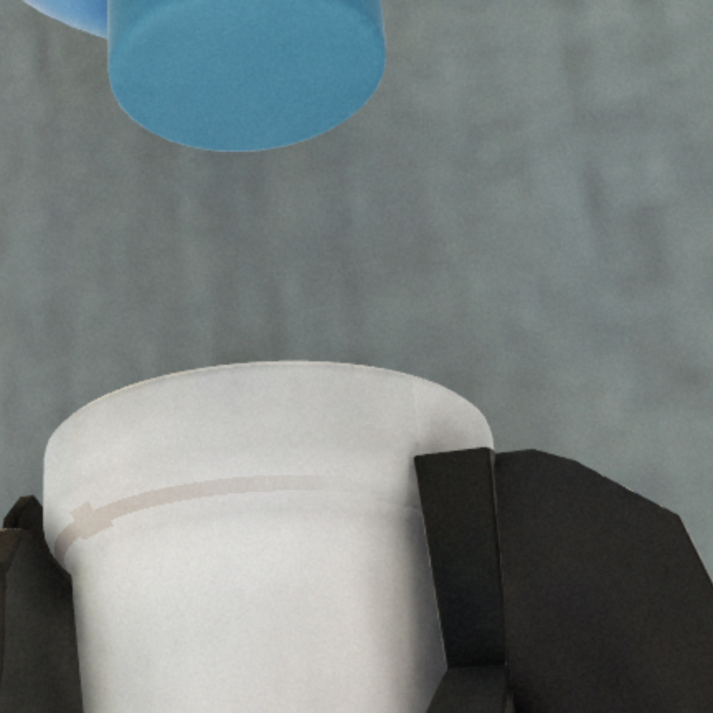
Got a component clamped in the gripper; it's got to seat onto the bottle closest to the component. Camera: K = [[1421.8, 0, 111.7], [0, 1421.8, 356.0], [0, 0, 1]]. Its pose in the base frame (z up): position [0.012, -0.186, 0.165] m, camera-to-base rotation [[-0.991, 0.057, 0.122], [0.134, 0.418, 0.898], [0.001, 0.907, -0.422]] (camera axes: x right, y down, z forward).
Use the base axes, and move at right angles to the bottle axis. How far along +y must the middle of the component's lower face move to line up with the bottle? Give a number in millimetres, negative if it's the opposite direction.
-10.1

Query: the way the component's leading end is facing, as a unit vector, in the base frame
[0.01, 0.00, -1.00]

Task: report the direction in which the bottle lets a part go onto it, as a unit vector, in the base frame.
[0.00, 0.00, -1.00]

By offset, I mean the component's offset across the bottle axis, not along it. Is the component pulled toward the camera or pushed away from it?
pushed

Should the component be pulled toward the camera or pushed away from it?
pulled
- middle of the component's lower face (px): [264, 448]
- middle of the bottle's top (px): [247, 79]
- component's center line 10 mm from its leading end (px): [274, 622]
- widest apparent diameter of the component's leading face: 444 px
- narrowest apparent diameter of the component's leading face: 162 px

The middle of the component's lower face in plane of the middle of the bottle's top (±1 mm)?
no
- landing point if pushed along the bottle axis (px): [251, 176]
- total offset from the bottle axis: 10.1 mm
